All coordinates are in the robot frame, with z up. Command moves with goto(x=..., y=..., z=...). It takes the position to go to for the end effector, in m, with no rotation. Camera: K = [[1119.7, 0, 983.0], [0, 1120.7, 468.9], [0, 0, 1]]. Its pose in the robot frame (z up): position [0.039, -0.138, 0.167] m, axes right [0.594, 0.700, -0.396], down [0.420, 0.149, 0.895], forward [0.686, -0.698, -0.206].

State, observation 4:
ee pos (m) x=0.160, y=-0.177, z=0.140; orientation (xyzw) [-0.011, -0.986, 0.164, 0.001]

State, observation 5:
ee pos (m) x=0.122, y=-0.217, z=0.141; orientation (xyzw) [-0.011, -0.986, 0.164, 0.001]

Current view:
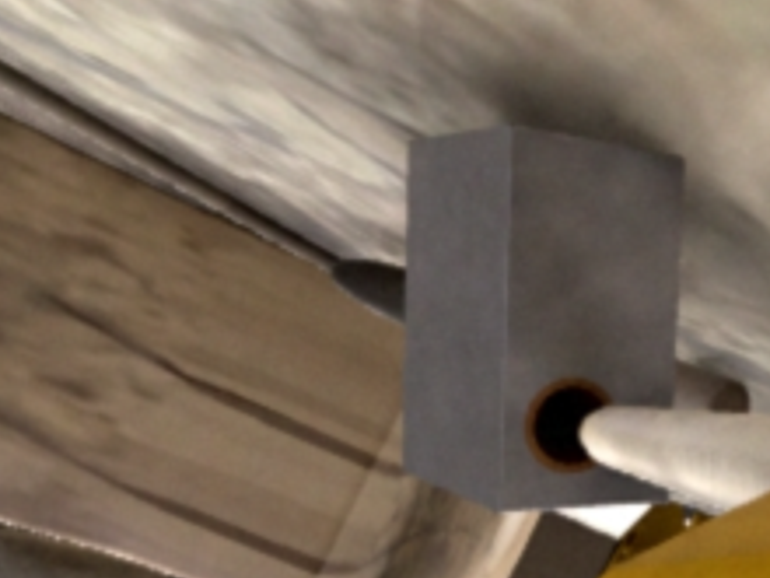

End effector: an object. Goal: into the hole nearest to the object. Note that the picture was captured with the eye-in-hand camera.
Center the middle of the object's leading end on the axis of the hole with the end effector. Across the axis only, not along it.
goto(x=0.118, y=-0.217, z=0.142)
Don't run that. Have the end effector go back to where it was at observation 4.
goto(x=0.160, y=-0.177, z=0.140)
